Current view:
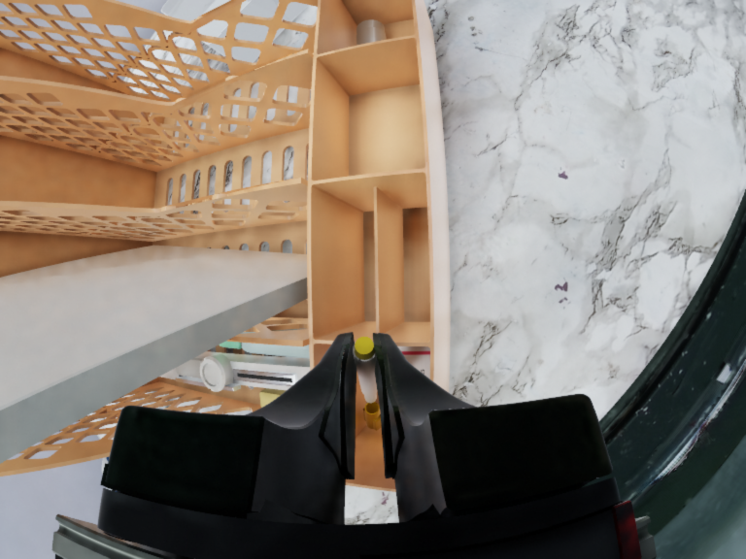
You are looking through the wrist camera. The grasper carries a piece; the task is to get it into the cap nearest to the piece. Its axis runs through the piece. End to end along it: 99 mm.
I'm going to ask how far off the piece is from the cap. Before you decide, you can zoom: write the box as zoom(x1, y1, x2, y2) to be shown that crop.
zoom(310, 340, 410, 440)
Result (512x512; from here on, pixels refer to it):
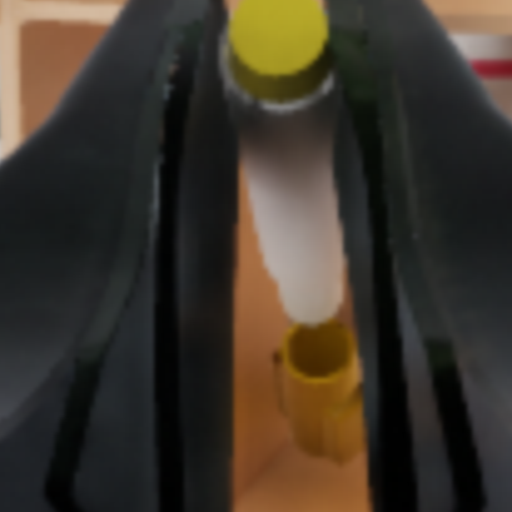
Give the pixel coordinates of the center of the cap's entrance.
[318, 349]
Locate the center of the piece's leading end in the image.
[311, 296]
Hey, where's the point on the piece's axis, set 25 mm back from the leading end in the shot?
[306, 252]
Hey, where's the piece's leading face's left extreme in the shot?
[281, 298]
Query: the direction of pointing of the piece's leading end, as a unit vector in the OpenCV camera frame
[0.02, 0.51, 0.86]
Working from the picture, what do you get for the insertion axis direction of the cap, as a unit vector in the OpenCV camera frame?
[0.03, 0.70, 0.71]
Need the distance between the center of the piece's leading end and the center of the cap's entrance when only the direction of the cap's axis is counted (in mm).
10.3
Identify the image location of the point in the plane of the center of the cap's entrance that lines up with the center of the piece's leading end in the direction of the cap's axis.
[314, 329]
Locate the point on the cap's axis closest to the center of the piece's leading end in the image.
[315, 316]
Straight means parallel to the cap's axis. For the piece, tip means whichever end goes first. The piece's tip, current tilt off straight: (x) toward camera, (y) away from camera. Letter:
y
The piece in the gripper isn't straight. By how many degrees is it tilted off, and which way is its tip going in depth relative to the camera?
14°, tip away from the camera
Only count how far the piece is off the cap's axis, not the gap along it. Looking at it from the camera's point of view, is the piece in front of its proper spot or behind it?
behind
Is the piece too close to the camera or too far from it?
Too far
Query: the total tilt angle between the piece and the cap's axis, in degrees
14
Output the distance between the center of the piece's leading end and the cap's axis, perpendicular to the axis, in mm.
3.0
